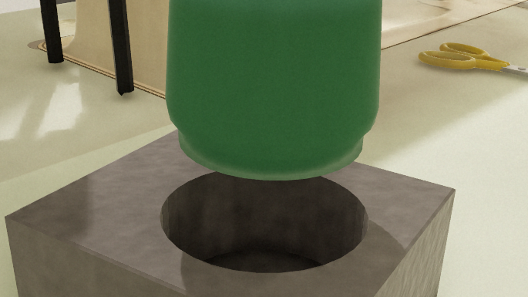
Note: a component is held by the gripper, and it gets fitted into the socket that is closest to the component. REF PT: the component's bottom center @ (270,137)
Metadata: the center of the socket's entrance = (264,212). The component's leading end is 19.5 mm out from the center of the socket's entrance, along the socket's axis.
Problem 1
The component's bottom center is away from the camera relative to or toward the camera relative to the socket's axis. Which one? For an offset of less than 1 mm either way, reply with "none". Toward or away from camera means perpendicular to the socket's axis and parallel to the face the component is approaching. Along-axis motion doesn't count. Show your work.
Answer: Bottom at (270,137), socket at (264,212)
Gap along the axis ≈ 19.5 mm
Pushed straight in, it lands at (268,201)
Its miss has a component of 10.8 px away from the camera
Scale that way ≈ 1.8 px/mm
Offset = 10.8 / 1.8 = 6.0 mm
=> away

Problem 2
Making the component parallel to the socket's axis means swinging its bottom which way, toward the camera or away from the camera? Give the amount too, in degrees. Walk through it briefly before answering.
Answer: Bottom at (270,137)
30 mm back along its center line: (274,25)
If it were straight, that would be at (274,25)
The difference has a component of 0.4 px toward the camera
At about 1.0 px/mm, that's 0.4 / 1.0 = 0.4 mm
Its top leans asin(0.4 / 30) = 1° that way, so its bottom points away from the camera
=> 1° toward

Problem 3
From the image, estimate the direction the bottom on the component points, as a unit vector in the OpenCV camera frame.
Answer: [-0.03, 0.89, 0.45]

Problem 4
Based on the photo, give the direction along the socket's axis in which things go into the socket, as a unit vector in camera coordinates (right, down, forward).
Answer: [-0.02, 0.90, 0.44]

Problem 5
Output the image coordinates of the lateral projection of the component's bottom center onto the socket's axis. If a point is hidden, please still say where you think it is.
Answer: (266,146)
